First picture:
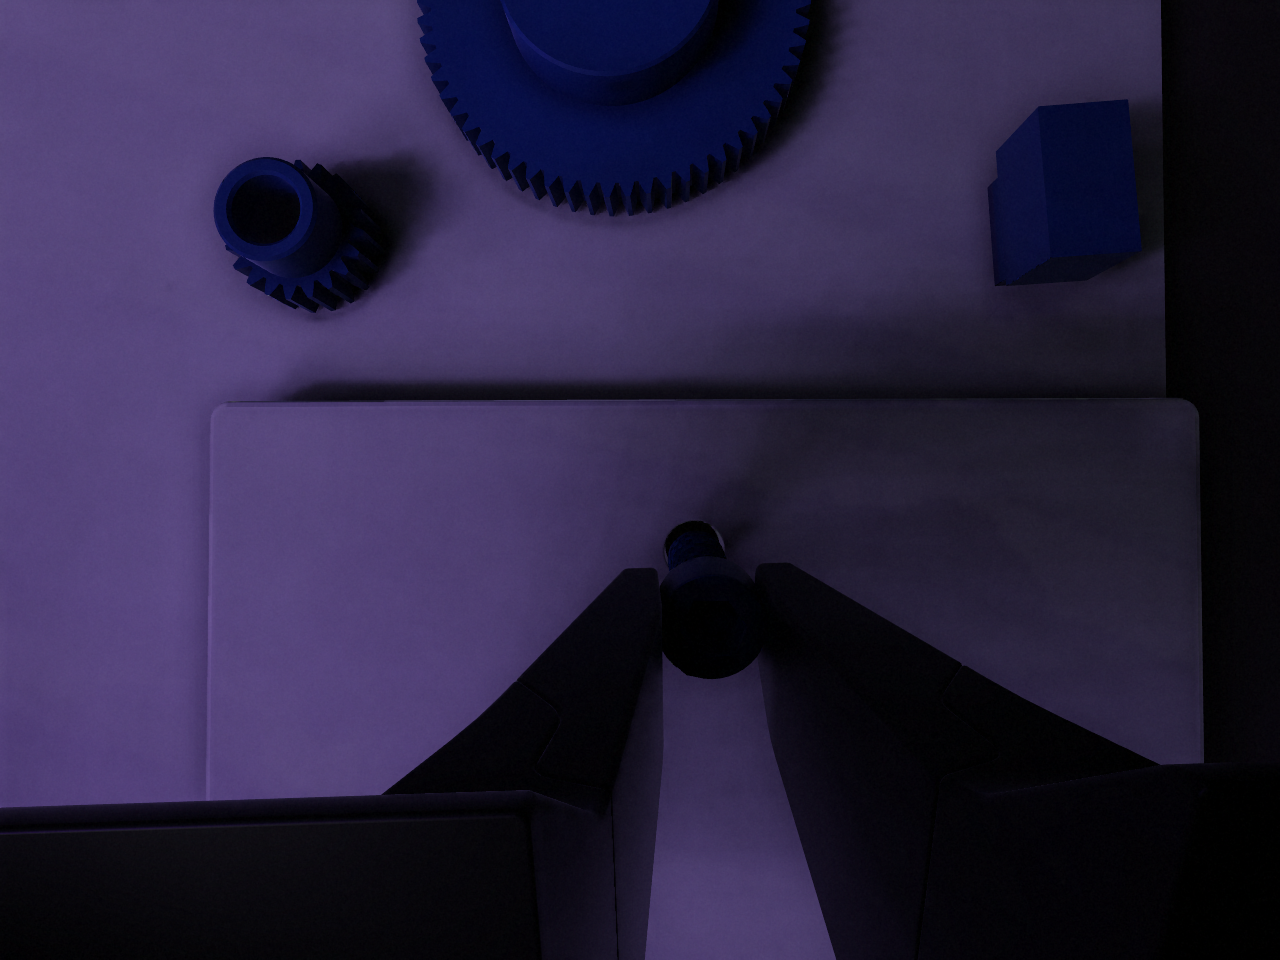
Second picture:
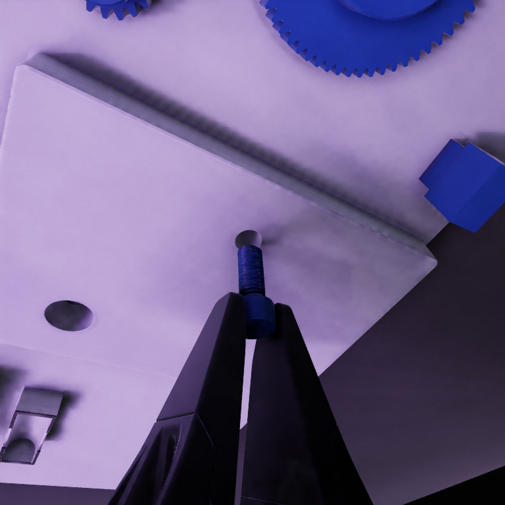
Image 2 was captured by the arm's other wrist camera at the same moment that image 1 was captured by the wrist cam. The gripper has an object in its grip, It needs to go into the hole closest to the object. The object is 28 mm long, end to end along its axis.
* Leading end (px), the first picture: (695, 556)
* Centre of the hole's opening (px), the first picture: (694, 550)
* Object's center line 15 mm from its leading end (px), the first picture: (703, 588)
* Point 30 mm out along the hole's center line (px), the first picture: (700, 564)
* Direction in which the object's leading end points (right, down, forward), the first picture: [-0.01, -0.19, 0.98]
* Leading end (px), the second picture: (249, 252)
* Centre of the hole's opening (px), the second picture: (248, 241)
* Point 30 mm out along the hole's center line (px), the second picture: (261, 305)
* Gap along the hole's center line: 0.53 cm
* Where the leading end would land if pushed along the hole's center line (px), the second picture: (247, 242)
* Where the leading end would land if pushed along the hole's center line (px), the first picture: (694, 554)
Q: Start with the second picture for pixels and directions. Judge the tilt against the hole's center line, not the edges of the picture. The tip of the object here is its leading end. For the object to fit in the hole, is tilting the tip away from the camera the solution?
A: Yes
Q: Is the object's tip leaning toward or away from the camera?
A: It's leaning toward the camera.
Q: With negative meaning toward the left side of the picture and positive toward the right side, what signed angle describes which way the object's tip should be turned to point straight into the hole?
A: -6°
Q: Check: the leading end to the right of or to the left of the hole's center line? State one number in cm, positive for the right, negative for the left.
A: -0.03
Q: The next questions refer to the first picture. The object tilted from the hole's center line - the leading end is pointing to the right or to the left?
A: Left
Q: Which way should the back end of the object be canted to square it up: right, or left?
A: It should be canted left.
